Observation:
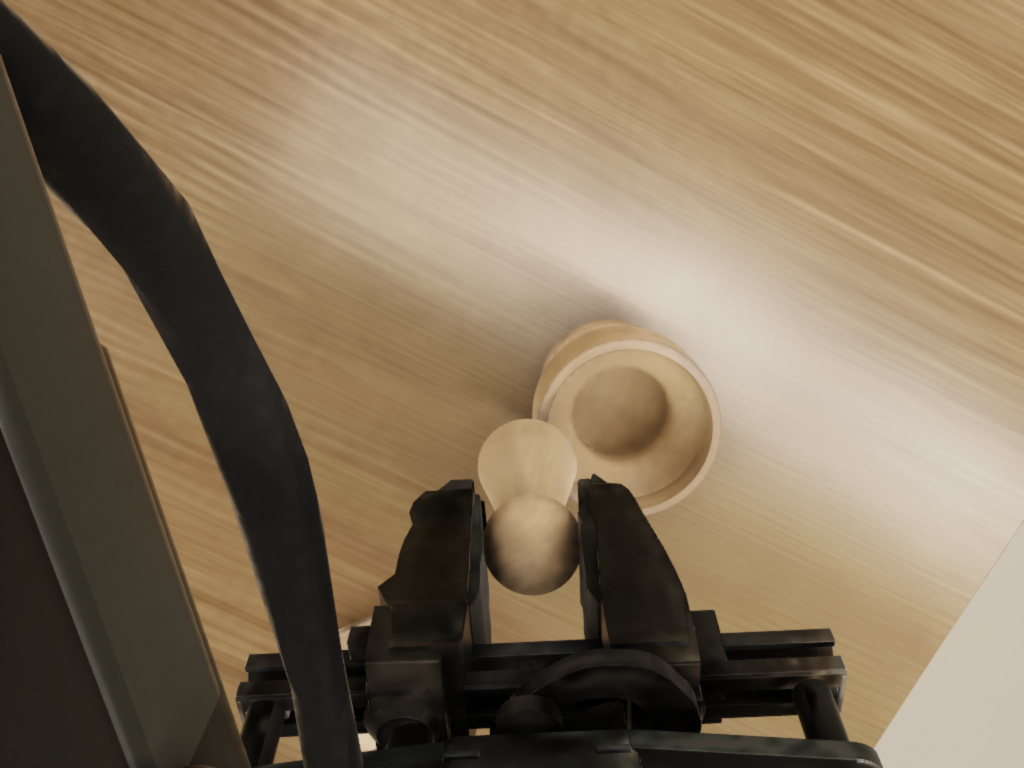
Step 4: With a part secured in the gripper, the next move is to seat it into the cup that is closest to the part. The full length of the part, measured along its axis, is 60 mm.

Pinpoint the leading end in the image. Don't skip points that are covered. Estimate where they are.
(527, 466)
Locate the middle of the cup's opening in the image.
(629, 430)
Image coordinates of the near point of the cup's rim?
(610, 351)
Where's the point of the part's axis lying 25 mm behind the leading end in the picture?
(529, 501)
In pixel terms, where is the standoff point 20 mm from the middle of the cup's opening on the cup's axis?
(639, 453)
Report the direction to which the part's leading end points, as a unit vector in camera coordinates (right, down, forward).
[-0.01, -0.23, 0.97]
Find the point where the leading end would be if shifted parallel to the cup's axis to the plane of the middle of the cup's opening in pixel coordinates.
(526, 460)
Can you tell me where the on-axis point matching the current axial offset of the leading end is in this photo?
(631, 436)
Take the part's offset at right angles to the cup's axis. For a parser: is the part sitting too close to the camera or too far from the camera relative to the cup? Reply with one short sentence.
It is too far from the camera.
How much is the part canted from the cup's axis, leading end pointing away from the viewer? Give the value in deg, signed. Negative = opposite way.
-1
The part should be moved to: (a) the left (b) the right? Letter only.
b
